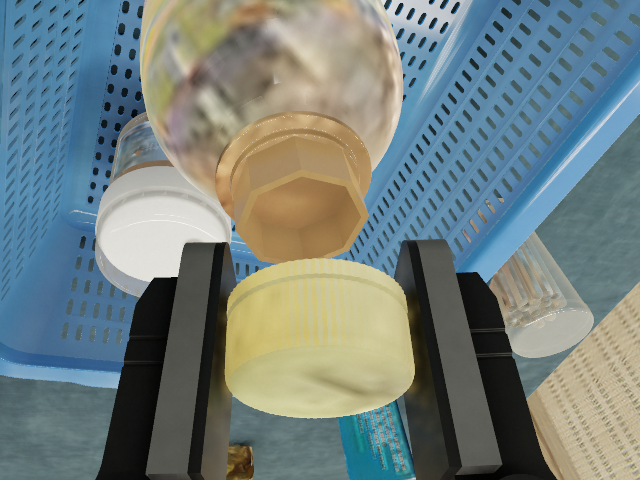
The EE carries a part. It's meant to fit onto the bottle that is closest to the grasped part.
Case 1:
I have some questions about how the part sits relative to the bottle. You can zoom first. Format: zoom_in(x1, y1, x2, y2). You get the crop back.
zoom_in(150, 130, 460, 440)
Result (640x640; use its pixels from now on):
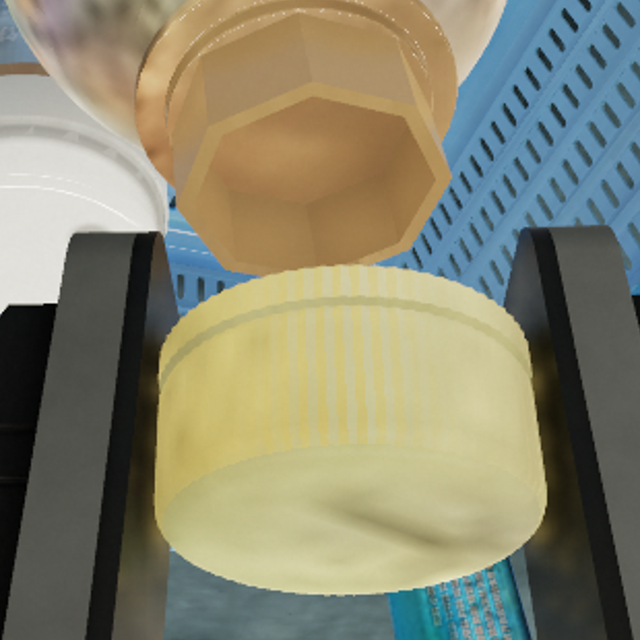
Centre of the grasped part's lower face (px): (344,369)
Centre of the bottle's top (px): (317,192)
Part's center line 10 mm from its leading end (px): (347,481)
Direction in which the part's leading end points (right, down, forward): [-0.03, -0.80, 0.60]
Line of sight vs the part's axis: 60°
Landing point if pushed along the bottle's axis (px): (317,227)
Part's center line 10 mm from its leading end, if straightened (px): (364,471)
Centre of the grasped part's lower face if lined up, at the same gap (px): (344,334)

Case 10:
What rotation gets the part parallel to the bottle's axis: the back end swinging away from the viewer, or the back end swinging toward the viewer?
Toward

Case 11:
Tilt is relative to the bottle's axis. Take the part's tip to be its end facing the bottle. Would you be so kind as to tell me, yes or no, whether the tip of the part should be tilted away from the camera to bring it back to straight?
Yes

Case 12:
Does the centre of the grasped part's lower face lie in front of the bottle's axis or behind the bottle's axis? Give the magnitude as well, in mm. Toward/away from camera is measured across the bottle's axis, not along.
4.5 mm behind

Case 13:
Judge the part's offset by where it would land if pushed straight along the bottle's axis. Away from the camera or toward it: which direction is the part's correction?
Toward the camera.

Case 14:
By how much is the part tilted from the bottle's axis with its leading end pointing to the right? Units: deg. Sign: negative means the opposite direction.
8

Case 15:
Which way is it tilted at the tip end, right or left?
right
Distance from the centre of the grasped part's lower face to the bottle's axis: 4.5 mm
